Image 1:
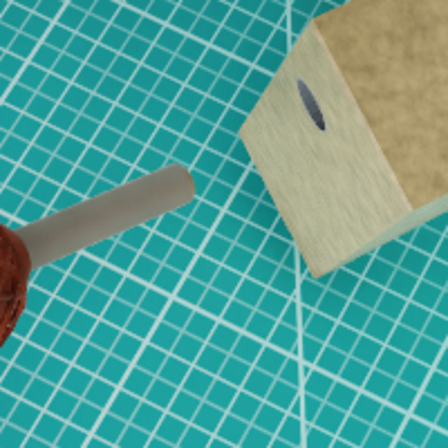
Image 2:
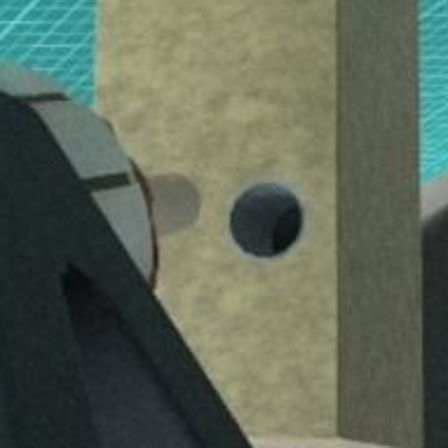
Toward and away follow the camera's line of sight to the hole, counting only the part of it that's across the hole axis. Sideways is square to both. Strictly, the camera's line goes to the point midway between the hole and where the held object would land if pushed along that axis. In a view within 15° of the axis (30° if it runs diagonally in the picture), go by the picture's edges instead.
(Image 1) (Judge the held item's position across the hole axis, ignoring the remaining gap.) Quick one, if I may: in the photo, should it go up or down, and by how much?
Up, 1.9 mm
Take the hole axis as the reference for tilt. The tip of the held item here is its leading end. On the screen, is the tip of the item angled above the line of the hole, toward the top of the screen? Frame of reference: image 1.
No
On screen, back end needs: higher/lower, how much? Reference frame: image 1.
Lower, 3°
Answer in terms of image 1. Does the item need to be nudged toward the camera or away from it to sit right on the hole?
Away from it
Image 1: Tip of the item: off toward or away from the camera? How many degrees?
Away, 14°
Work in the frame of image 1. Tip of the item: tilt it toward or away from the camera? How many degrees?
Toward, 14°
